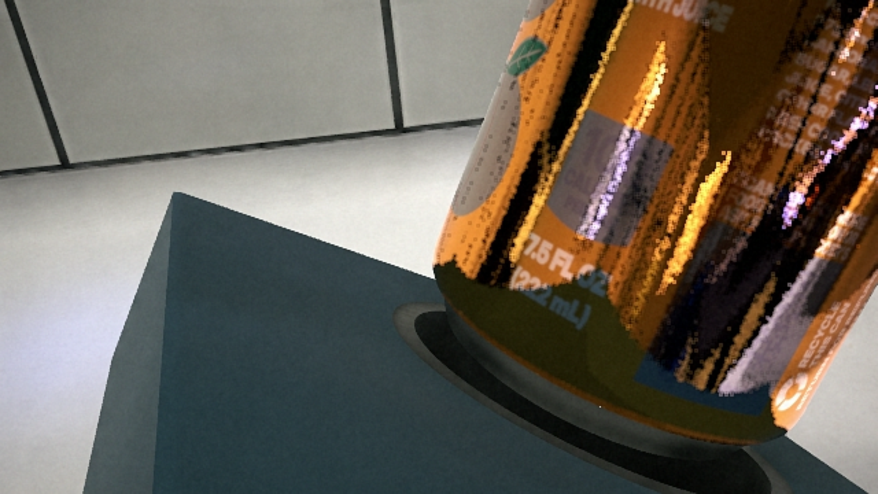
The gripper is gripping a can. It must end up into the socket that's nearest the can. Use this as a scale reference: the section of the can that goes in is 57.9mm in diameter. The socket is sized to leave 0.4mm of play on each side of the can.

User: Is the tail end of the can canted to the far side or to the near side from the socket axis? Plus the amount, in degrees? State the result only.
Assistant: near side, 9 degrees
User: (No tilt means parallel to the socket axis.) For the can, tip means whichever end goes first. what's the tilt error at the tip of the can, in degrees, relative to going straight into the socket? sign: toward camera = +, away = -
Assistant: -9°
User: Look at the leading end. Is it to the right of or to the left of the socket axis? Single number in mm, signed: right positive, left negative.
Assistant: -1
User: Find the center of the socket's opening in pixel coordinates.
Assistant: [587, 392]
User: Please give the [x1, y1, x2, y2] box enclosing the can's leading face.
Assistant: [441, 287, 743, 465]
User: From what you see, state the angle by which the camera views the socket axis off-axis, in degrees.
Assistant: 77 degrees
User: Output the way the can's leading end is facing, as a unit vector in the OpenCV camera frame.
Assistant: [-0.35, 0.89, 0.29]
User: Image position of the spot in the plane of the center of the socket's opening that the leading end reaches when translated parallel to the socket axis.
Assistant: [577, 391]
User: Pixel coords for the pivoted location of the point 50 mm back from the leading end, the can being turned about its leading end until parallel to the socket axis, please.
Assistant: [731, 57]
